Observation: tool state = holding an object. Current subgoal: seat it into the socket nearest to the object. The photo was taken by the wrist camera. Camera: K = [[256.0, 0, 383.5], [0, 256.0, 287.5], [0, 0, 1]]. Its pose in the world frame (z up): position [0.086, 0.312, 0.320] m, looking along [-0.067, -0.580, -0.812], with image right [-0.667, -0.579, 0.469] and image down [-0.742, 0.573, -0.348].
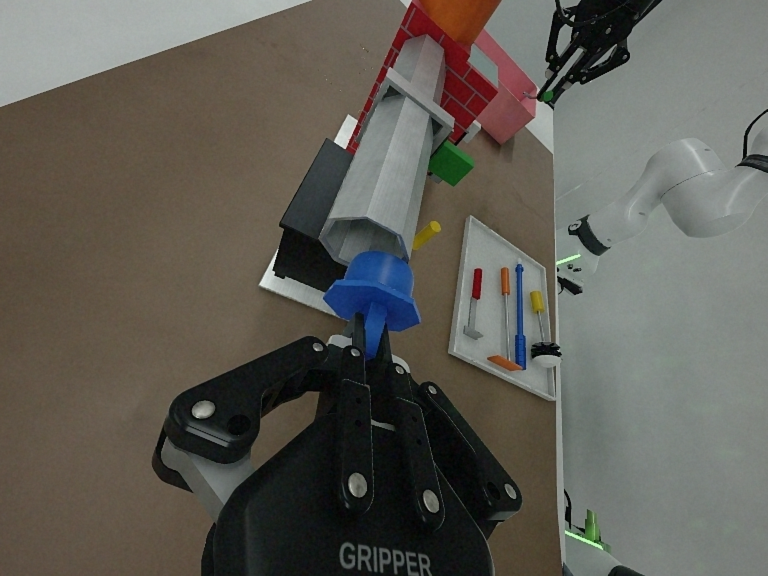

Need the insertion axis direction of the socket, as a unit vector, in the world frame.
[0.46, -0.89, 0.00]
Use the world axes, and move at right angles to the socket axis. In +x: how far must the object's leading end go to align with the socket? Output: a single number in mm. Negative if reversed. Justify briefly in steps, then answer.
Move right ≈ -16.3 mm, along [-0.85, -0.44, 0.30]
Move away from the camera ≈ -17.6 mm, along [-0.27, -0.14, -0.95]
x: -16.3 × -0.85 + -17.6 × -0.27 = 18.6 mm
Answer: 18.6
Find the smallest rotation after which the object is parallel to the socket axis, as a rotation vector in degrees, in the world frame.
[0, 0, 1]
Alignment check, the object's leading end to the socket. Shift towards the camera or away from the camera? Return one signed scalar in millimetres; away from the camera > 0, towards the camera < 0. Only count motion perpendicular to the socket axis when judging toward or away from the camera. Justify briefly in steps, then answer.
Leading end at x=382, y=271, socket at x=363, y=249
Gap along the axis ≈ 1.2 mm
Pushed straight in, it lands at x=382, y=269
Its miss has a component of 14.3 px away from the camera
Scale that way ≈ 0.81 px/mm
Offset = 14.3 / 0.81 = 17.7 mm
Answer: -17.7
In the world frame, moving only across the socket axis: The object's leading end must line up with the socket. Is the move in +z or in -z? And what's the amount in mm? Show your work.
Move right ≈ -16.3 mm, along [-0.85, -0.44, 0.30]
Move away from the camera ≈ -17.6 mm, along [-0.27, -0.14, -0.95]
z: -16.3 × 0.3 + -17.6 × -0.95 = 11.8 mm
Answer: +z, 11.8 mm
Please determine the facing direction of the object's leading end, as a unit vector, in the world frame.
[0.44, -0.90, -0.01]
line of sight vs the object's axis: 57°
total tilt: 1°
